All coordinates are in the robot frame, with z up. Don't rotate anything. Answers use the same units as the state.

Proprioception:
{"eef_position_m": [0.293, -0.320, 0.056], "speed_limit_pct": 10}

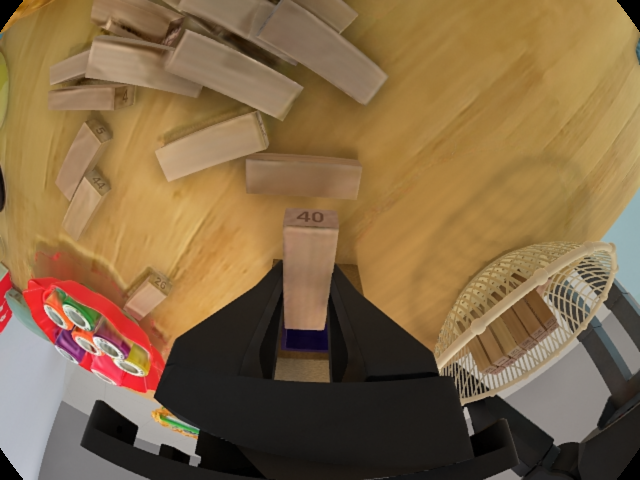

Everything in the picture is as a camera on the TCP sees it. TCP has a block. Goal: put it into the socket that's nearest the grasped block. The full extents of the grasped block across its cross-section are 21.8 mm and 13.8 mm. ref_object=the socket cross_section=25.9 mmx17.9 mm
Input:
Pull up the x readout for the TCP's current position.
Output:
0.293 m
